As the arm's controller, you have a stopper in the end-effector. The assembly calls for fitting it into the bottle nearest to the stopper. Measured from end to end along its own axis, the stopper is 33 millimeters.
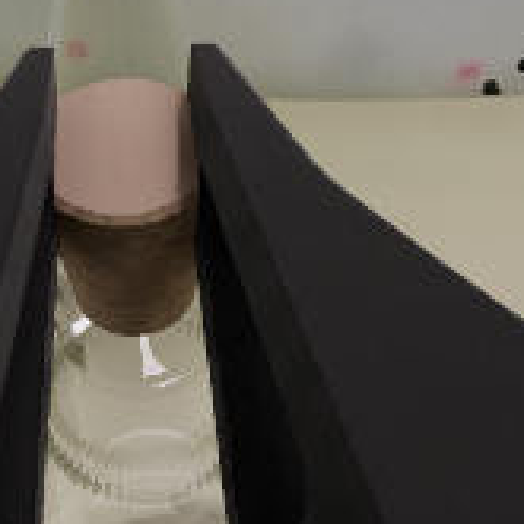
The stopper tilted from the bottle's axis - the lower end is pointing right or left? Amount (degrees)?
0°
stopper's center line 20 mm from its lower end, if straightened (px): (128, 208)
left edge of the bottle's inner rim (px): (59, 378)
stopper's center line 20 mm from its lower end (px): (128, 209)
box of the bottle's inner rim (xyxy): [61, 307, 227, 444]

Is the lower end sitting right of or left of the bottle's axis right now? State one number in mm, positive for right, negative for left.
-0.3

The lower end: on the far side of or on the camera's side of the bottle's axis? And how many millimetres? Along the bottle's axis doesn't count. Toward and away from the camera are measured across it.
12.7 mm to the far side
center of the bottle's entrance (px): (143, 373)
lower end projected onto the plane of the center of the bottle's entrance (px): (135, 298)

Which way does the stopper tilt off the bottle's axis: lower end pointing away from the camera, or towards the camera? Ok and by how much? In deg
1° away
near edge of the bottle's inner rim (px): (149, 445)
